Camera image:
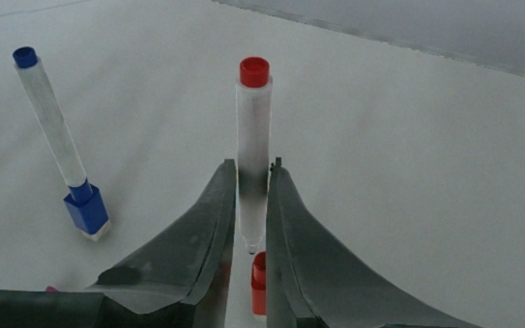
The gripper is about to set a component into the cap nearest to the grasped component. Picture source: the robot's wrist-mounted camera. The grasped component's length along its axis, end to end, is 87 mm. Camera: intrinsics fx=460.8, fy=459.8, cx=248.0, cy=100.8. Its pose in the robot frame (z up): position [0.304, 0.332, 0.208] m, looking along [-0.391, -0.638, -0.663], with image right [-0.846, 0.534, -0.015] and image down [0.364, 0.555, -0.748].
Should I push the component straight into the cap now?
No. Shift the component 5.0 mm to the right and 2.1 mm further from the camera. Then guide it straight in.
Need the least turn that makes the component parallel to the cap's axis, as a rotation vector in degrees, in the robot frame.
[0, 1, 0]
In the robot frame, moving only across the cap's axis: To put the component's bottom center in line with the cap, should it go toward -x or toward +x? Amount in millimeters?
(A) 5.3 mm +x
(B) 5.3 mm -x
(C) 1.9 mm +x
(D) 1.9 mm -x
B
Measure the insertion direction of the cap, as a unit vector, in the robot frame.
[0.00, 0.00, -1.00]
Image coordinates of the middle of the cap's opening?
x=265, y=261
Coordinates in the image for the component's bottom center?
x=252, y=252
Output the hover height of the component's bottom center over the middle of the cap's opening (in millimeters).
10.1 mm
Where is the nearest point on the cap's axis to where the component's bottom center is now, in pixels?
x=265, y=247
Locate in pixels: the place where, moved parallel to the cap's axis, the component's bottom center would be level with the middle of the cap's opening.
x=252, y=266
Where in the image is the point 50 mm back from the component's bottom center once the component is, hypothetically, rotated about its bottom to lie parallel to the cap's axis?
x=250, y=163
